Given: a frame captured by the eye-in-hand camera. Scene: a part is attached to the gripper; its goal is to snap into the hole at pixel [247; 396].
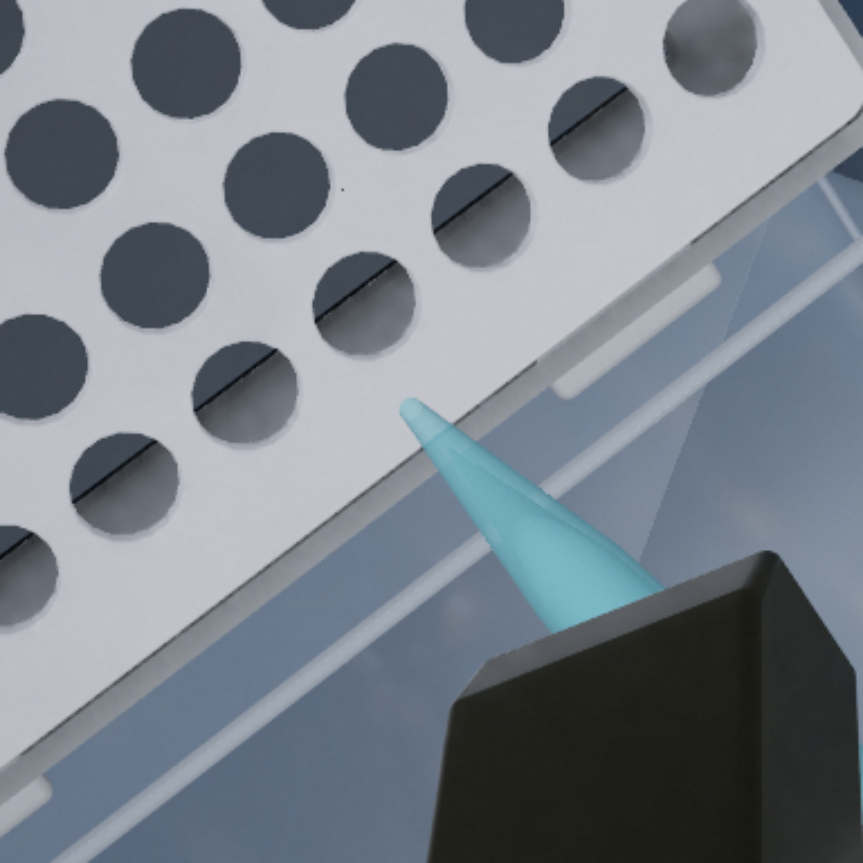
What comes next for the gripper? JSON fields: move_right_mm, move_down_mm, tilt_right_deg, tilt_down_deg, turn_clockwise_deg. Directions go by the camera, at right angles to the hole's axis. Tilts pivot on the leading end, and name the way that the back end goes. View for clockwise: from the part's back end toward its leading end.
{"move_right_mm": -9.5, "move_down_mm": 0.7, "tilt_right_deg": -7, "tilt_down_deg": -8, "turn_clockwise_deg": 0}
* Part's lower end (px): [410, 408]
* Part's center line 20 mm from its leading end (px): [515, 515]
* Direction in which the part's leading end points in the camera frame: [-0.40, -0.28, 0.87]

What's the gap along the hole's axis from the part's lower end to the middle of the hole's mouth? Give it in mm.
Unclear from nearly end-on: about 6 to 25 mm. A side view would settle it.
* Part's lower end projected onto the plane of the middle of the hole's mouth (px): [380, 378]
